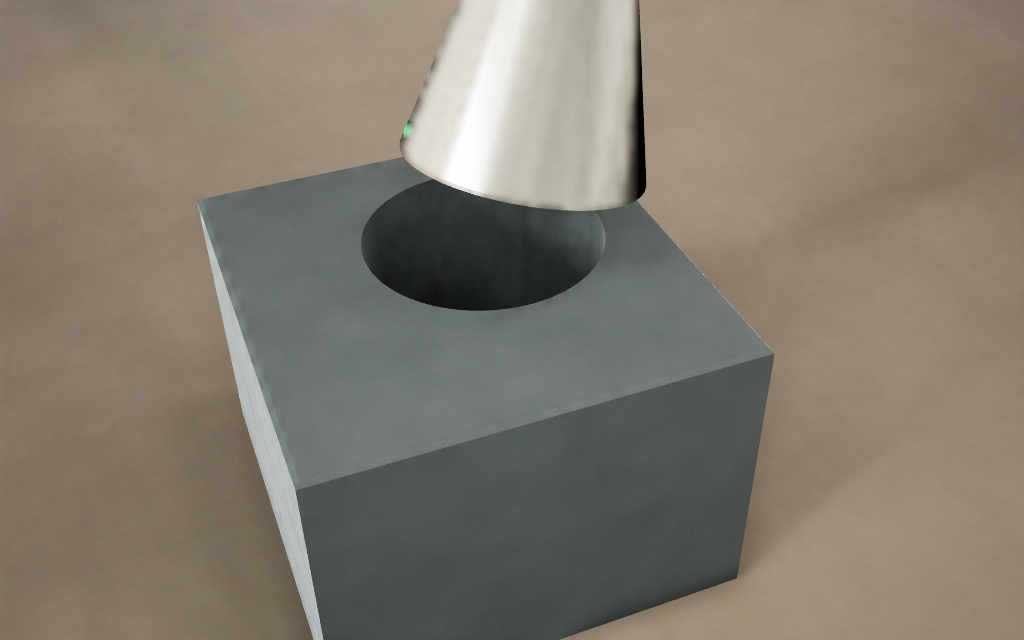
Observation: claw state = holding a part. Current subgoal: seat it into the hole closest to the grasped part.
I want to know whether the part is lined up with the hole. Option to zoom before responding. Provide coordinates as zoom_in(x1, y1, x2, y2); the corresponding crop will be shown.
zoom_in(130, 0, 750, 620)
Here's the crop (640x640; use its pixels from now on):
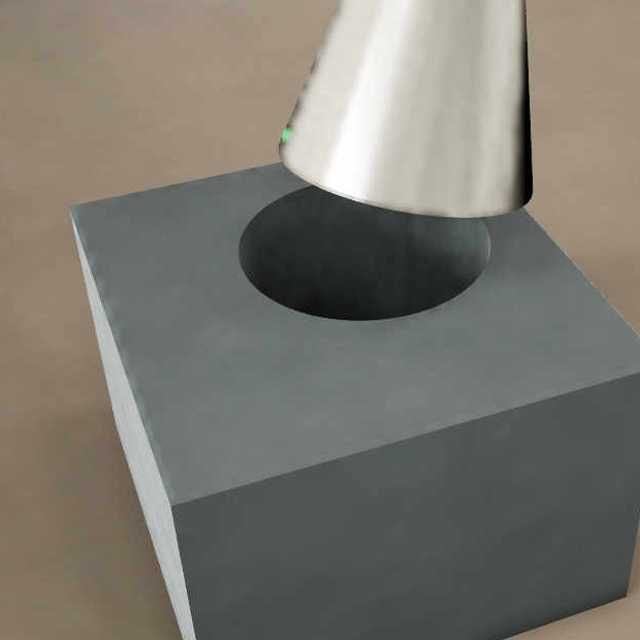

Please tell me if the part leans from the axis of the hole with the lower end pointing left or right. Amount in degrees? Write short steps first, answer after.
Lower end at (405, 170)
20 mm back along its center line: (429, 41)
If it were straight, that would be at (404, 50)
The difference has a component of 25.5 px right
At about 6.88 px/mm, that's 25.5 / 6.88 = 3.7 mm
Its tail end leans asin(3.7 / 20) = 11° that way, so its lower end points left
So: Left, 11°

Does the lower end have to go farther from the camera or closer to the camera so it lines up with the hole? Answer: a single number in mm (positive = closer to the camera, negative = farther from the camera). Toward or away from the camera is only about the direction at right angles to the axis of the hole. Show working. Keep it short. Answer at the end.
Lower end at (405, 170), hole at (364, 243)
Gap along the axis ≈ 15.8 mm
Pushed straight in, it lands at (406, 254)
Its miss has a component of 12.3 px closer to the camera
Scale that way ≈ 3.48 px/mm
Offset = 12.3 / 3.48 = 3.5 mm
So: -3.5

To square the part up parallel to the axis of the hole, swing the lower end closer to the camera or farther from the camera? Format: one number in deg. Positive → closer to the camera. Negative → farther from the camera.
-13
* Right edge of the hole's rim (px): (490, 240)
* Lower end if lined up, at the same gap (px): (361, 159)
